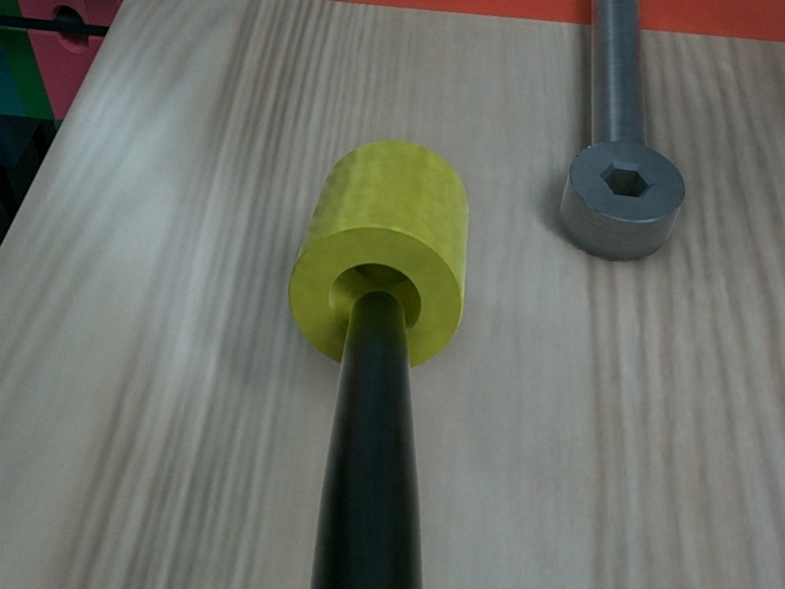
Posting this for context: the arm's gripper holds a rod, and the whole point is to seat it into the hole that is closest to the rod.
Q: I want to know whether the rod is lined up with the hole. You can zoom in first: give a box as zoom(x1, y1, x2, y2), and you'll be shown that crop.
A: zoom(250, 180, 540, 470)
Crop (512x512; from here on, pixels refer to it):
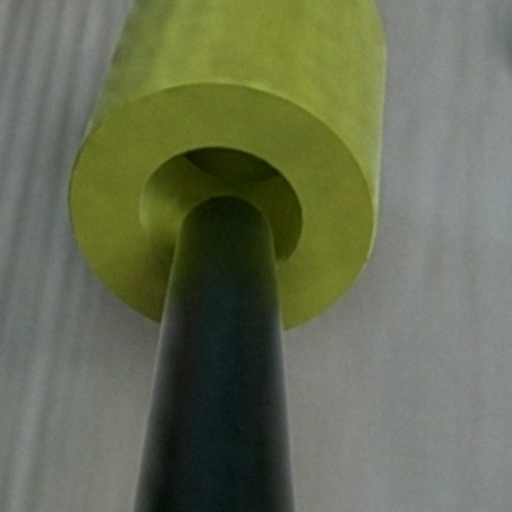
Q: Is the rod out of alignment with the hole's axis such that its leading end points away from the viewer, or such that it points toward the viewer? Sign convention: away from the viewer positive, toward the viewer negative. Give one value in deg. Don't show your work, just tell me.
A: 5
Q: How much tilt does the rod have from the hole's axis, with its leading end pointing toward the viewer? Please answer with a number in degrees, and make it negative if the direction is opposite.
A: -5
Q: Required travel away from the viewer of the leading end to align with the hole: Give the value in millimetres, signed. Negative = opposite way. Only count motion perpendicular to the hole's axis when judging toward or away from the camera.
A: 0
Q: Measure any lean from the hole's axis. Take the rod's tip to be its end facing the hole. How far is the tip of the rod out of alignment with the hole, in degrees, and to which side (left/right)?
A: 4 degrees, left
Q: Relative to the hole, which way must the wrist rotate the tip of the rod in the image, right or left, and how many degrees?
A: Right, 4 degrees
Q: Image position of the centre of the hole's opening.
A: (220, 217)
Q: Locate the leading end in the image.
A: (226, 226)
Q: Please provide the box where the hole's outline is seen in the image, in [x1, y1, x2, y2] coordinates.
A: [139, 146, 302, 284]
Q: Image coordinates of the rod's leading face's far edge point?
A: (218, 263)
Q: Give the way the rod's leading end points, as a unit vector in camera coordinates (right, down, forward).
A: [0.01, -0.48, 0.88]
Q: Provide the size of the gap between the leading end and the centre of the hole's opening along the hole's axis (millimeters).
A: 0
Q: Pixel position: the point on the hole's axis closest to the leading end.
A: (220, 220)
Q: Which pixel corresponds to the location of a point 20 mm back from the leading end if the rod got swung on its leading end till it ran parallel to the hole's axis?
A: (197, 369)
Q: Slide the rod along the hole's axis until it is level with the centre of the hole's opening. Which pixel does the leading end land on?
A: (226, 223)
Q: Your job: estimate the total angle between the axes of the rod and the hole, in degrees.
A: 7
